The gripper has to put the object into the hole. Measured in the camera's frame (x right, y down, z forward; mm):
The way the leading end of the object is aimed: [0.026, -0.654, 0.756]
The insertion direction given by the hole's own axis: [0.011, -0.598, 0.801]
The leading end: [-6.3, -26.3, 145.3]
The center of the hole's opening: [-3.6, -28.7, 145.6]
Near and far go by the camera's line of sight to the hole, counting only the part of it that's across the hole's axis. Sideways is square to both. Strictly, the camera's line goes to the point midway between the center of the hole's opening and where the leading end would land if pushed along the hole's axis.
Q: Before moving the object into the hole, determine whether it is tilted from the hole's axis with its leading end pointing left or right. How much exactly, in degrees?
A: 0°

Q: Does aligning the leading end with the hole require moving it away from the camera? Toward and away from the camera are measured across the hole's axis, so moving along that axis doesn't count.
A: No

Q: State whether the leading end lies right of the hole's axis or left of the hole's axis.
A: Left

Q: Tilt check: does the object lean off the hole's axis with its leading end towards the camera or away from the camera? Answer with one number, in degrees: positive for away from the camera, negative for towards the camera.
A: -4
